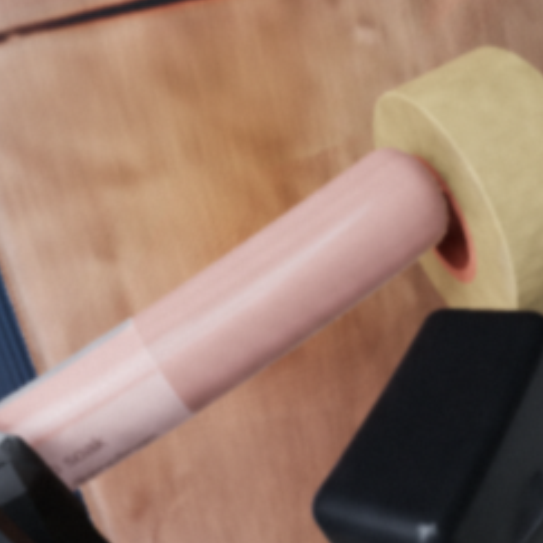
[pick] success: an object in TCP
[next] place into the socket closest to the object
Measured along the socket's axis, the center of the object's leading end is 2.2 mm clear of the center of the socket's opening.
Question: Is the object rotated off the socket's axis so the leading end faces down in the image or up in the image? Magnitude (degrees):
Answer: 9.1° up
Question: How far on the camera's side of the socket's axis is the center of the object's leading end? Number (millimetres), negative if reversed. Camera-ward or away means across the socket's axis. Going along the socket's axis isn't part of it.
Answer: 13.2
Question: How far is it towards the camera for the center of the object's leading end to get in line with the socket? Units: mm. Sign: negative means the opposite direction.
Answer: -13.2
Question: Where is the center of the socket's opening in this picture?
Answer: (438, 219)
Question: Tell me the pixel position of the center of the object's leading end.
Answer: (428, 180)
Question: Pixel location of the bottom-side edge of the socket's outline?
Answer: (462, 270)
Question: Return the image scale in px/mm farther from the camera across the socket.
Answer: 1.2
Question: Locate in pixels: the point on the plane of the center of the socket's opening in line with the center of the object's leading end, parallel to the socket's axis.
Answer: (435, 176)
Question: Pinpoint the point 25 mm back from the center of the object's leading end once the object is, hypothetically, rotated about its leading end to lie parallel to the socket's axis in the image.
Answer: (345, 222)
